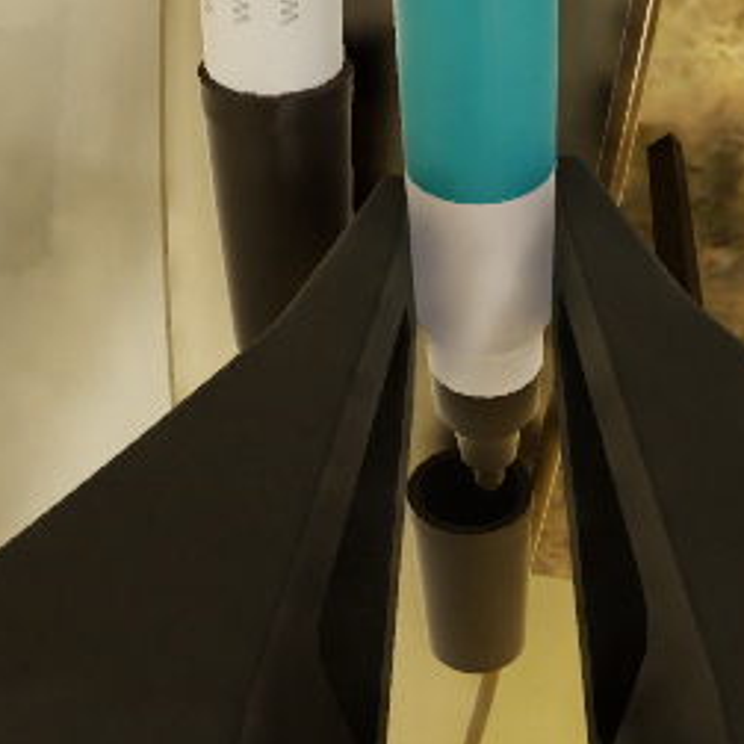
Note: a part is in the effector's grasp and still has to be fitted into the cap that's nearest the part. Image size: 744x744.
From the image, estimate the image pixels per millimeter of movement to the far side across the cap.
5.0
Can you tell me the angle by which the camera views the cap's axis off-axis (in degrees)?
42
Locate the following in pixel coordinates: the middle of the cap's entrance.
[469, 489]
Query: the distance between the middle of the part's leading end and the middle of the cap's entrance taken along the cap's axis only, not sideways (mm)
2.8
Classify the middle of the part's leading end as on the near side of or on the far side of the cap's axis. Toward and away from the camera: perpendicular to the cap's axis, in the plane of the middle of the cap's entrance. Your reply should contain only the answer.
near side
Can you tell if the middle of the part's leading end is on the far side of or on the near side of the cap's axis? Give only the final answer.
near side
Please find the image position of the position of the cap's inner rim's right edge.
[521, 487]
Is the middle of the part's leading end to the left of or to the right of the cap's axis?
right
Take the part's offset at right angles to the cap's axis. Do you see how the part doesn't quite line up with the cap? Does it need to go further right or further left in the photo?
It needs to go further left.
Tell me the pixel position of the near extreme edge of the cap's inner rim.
[470, 526]
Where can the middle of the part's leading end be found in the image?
[489, 486]
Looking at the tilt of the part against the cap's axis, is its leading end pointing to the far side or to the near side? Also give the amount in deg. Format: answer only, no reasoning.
6 deg to the far side
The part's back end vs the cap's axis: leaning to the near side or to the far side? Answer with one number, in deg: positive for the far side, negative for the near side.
-6
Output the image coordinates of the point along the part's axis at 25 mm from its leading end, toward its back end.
[485, 366]
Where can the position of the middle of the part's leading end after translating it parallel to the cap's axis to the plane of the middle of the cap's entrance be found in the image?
[490, 499]
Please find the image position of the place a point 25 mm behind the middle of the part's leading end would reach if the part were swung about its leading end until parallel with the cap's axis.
[486, 353]
